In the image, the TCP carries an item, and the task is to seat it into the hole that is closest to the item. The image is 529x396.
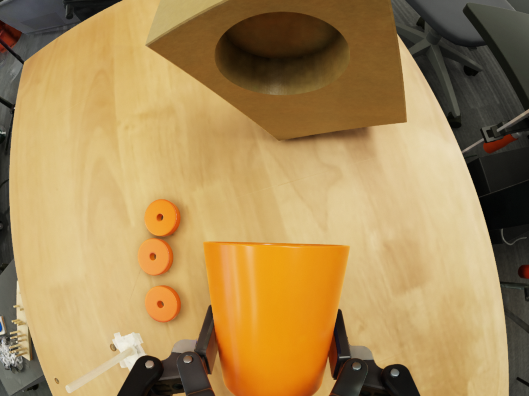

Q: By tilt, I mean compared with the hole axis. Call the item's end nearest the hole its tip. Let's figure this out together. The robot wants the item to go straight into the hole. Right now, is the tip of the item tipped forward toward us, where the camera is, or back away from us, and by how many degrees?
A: Forward toward us, 3 degrees.

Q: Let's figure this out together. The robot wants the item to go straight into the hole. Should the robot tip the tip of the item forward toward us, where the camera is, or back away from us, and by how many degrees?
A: Back away from us, 3 degrees.

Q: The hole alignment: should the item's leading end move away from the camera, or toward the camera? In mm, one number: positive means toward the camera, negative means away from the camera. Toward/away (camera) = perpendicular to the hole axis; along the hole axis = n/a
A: 16

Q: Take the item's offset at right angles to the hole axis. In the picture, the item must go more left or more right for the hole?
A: More right

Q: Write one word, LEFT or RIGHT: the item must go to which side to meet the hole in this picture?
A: RIGHT

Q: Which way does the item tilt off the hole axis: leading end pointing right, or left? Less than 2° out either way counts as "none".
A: none

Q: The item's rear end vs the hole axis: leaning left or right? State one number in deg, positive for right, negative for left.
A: -1
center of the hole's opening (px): [282, 60]
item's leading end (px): [276, 243]
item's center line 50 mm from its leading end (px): [274, 332]
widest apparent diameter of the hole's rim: 135 px
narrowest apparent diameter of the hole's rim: 83 px
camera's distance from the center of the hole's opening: 17.6 cm

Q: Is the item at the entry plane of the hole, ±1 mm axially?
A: no
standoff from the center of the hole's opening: 107 mm
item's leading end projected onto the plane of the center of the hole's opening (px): [276, 75]
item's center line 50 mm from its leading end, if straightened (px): [276, 333]
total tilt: 3°
